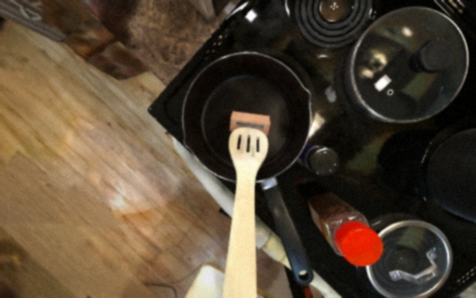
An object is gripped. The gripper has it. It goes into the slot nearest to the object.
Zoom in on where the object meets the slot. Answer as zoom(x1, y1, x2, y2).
zoom(180, 90, 290, 200)
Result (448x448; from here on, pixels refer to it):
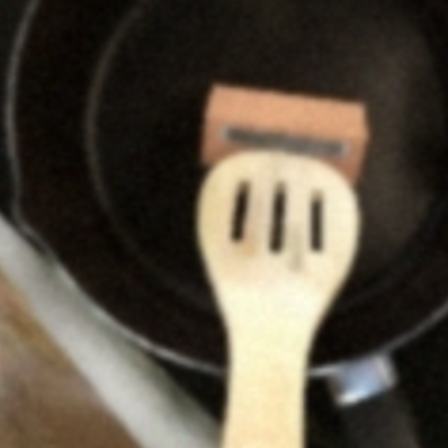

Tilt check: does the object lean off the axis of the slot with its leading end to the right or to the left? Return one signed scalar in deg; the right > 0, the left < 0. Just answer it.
-0.1

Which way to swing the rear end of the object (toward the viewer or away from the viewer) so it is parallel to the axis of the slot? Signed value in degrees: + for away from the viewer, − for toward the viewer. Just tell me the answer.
-0.3

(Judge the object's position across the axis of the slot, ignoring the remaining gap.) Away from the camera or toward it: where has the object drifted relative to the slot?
Away from it

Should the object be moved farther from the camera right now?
No
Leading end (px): (283, 158)
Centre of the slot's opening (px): (284, 143)
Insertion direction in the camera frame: [0.08, -0.57, 0.81]
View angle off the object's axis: 29.4°
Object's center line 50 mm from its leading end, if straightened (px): (278, 226)
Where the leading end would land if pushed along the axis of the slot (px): (283, 153)
